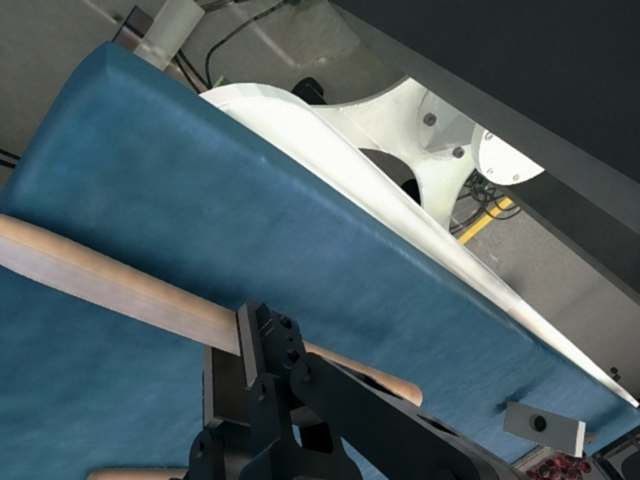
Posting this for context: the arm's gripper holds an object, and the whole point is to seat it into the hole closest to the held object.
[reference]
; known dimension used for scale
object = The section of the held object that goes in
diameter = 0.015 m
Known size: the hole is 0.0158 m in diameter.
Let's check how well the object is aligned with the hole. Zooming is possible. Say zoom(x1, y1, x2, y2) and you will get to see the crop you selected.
zoom(380, 250, 610, 480)
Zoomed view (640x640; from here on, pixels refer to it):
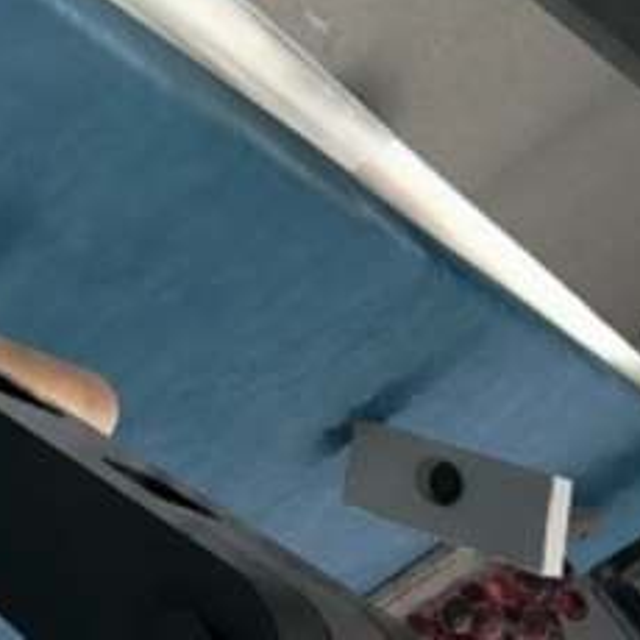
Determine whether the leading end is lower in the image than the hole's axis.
Yes
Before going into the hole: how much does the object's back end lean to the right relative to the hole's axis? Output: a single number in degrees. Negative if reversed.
-5
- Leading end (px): (95, 413)
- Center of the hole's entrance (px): (438, 481)
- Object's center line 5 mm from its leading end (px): (80, 407)
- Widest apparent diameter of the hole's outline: 55 px
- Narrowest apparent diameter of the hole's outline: 45 px
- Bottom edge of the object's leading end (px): (96, 446)
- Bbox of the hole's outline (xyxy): [413, 456, 463, 506]
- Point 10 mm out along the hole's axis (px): (429, 478)
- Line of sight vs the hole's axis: 15 degrees
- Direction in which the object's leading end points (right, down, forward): [0.70, 0.44, 0.56]
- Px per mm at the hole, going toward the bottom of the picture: 3.3
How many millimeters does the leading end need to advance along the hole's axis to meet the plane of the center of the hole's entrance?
Unclear when looking along the axis: roughly 196 to 244 mm. A side view would help.
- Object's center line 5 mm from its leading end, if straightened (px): (83, 410)
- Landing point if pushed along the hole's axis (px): (433, 495)
